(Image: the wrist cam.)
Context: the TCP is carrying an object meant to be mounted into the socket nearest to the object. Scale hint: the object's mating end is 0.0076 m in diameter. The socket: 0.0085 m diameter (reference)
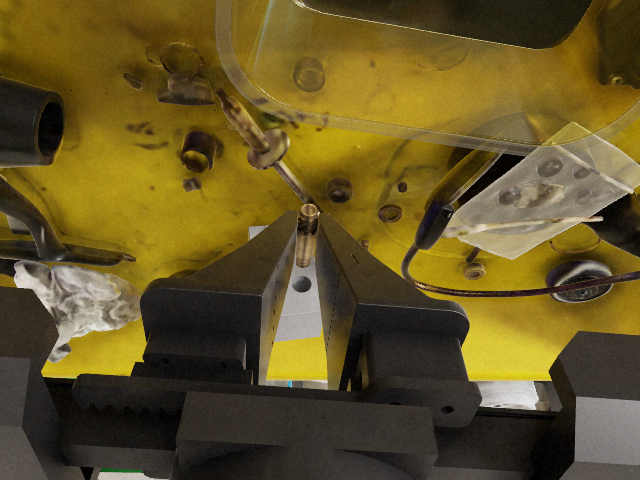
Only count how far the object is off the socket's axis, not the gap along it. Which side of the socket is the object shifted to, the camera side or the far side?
The far side, 3.2 mm.

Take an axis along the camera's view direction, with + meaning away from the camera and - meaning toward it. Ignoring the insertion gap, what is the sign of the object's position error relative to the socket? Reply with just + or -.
+

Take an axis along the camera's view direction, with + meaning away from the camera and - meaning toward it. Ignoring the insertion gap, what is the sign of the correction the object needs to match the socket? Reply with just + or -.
-
